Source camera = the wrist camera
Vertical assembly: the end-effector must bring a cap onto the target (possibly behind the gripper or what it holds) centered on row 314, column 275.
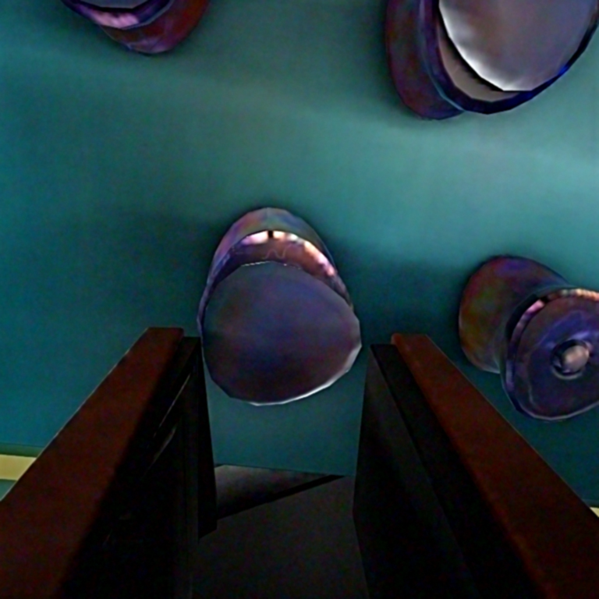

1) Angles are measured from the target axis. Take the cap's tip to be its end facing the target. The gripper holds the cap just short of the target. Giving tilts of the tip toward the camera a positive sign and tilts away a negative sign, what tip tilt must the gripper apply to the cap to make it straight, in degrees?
-5°

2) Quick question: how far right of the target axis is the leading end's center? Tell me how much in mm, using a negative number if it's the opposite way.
0

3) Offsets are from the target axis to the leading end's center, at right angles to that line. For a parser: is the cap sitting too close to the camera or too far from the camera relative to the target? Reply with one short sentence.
It is too close to the camera.

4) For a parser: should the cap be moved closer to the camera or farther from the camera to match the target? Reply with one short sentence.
It should be moved farther from the camera.
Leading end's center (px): [278, 335]
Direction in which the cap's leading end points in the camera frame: [-0.05, -0.40, 0.91]
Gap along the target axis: 9 mm
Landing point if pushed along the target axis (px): [275, 310]
